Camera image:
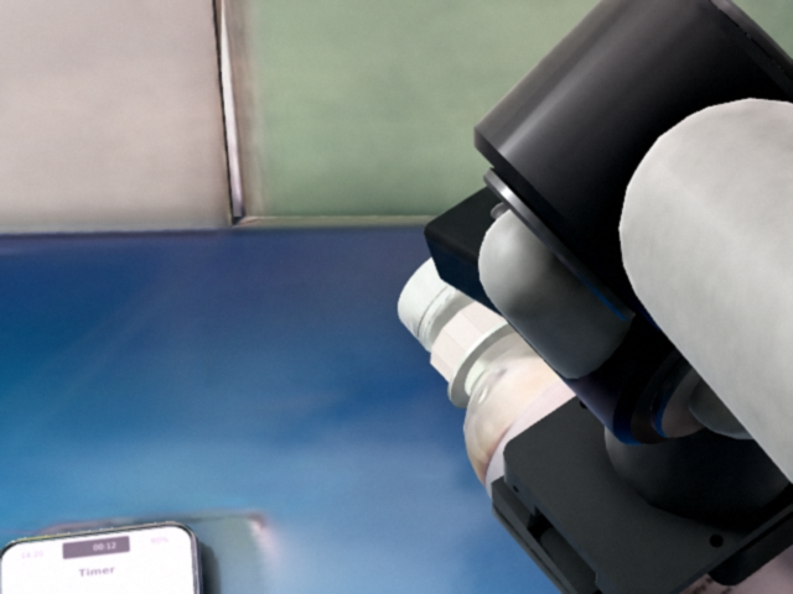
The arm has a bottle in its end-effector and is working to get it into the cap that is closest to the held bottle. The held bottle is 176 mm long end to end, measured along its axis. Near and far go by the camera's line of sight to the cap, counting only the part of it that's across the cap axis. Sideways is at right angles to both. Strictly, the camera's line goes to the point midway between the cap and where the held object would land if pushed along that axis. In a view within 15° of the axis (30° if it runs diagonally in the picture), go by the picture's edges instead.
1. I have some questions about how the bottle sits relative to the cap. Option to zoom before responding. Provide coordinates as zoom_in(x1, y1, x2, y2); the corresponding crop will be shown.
zoom_in(390, 210, 620, 440)
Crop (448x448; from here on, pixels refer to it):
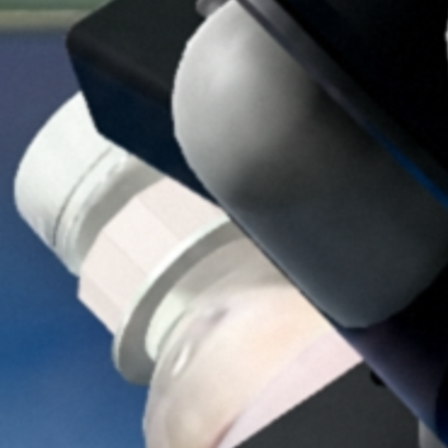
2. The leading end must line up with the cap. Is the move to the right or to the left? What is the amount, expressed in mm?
right, 5.1 mm
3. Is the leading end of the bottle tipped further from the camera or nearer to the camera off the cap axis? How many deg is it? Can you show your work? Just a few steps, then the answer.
If it were straight, the bottle would be seen about 64° from end-on
It's seen about 63° from end-on
Its tail end leans 64 - 63 = 1° nearer to the camera, so its leading end points further from the camera
Answer: further, 1 deg
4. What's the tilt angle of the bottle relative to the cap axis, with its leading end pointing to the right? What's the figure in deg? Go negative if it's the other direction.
-2
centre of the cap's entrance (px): [153, 200]
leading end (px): [150, 239]
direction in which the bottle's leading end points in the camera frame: [-0.61, -0.63, 0.48]
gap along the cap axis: 5.5 mm
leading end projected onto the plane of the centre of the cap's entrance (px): [131, 219]
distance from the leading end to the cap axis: 5.1 mm
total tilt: 2 deg
